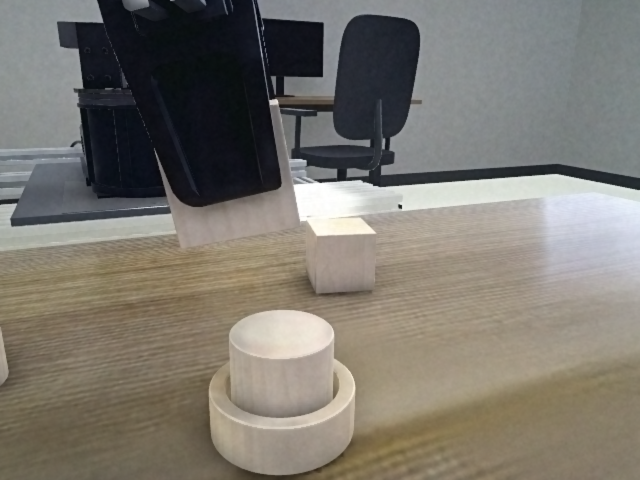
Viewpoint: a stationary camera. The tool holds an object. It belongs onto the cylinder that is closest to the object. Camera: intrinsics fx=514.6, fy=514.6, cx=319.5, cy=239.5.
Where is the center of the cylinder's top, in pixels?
[281, 330]
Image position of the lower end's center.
[244, 222]
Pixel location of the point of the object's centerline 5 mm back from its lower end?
[240, 204]
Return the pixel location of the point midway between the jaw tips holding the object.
[243, 181]
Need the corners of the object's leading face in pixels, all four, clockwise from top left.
[197, 218], [296, 200], [301, 227], [180, 250]
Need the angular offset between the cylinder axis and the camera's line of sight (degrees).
63
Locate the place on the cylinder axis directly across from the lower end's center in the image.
[281, 226]
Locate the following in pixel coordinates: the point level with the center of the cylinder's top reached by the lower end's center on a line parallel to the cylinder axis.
[247, 325]
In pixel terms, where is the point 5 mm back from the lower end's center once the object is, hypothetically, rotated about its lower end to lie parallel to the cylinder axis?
[243, 204]
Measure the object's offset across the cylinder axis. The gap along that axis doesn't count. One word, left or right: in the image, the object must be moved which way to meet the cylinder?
right
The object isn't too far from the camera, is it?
Yes, it is.
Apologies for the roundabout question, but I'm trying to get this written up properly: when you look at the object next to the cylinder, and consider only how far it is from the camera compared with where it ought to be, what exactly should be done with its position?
Move it closer to the camera
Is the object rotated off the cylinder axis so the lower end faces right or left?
Right
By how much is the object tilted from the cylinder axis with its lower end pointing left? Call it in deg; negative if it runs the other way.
-10
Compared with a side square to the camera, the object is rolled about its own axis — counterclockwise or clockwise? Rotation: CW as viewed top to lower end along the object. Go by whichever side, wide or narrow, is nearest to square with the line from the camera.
Clockwise
